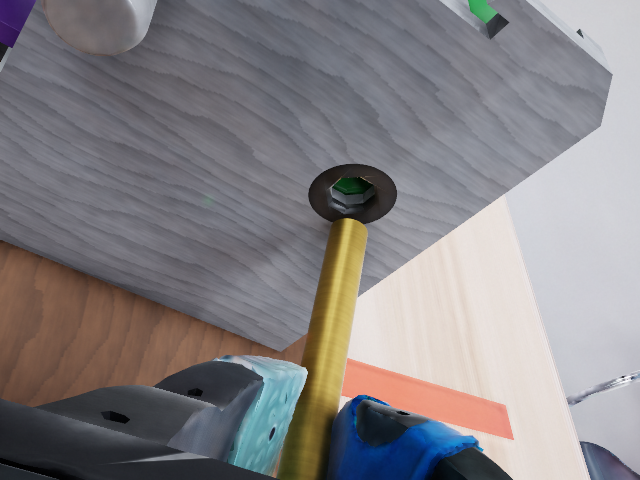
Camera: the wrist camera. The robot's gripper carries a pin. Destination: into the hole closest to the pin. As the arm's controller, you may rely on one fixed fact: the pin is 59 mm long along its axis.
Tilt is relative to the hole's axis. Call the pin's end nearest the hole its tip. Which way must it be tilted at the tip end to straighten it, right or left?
left

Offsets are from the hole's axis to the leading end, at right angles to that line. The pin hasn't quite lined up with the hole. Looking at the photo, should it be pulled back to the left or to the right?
It should be pulled back to the right.

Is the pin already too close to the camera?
No

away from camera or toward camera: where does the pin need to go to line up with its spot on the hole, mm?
toward camera, 7.9 mm

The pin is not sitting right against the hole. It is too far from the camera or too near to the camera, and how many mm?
Too far from the camera, by 7.9 mm.
